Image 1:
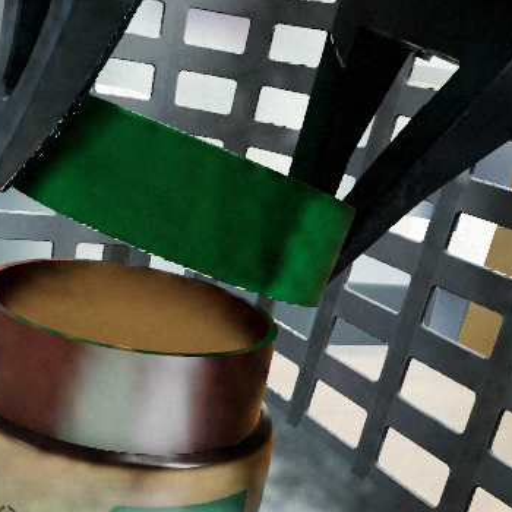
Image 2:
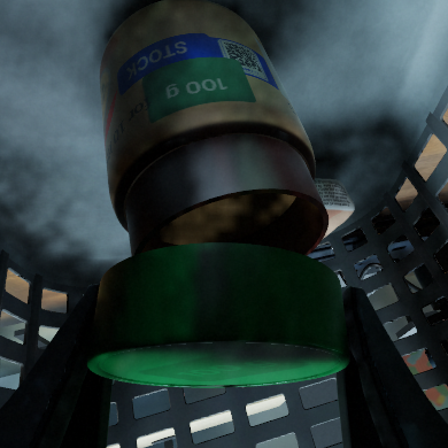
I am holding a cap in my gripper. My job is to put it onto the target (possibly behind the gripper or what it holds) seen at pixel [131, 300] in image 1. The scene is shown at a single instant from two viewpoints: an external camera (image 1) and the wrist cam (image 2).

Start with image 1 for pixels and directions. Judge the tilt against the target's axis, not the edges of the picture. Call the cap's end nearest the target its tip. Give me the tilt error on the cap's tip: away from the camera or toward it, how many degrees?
Toward the camera, 7°

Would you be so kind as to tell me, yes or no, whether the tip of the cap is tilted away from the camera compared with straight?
No

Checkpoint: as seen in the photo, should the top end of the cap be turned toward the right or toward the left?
left

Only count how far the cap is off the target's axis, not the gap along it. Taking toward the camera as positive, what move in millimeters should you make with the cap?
6.2 mm

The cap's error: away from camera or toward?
Away from the camera.

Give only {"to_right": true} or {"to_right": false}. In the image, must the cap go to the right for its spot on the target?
{"to_right": false}
